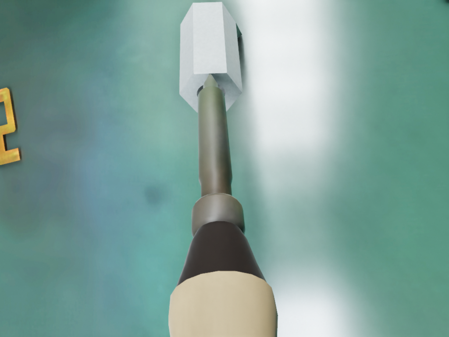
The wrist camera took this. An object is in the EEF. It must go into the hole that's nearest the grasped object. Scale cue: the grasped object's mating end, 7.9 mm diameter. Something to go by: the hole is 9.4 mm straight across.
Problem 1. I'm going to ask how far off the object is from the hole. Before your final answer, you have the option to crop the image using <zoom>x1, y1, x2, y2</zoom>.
<zoom>130, 10, 270, 150</zoom>
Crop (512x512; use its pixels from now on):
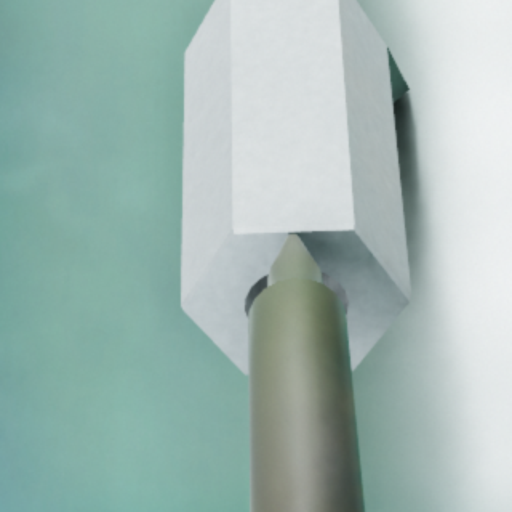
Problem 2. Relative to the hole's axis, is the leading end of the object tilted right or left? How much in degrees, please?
left, 0.4°
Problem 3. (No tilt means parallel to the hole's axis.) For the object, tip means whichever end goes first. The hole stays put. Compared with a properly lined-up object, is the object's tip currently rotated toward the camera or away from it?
The tip is rotated 11.0° away from the camera.
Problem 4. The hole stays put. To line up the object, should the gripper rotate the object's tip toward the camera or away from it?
Rotate the tip 11.0° toward the camera.
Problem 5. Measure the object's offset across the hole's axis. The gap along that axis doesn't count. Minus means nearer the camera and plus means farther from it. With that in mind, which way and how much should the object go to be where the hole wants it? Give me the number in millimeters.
+9 mm
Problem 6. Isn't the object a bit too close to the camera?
Yes
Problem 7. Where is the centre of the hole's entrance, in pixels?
(296, 305)
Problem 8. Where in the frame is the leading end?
(292, 239)
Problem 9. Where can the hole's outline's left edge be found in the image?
(244, 307)
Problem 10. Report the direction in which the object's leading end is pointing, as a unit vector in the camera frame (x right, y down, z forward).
[-0.05, -0.69, 0.72]
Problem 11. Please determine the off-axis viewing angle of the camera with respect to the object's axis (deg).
32.0°
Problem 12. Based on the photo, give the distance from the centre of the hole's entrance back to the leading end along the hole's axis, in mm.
1 mm
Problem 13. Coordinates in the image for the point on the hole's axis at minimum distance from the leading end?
(296, 313)
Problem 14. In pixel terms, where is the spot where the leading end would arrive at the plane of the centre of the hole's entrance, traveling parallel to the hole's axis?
(292, 232)
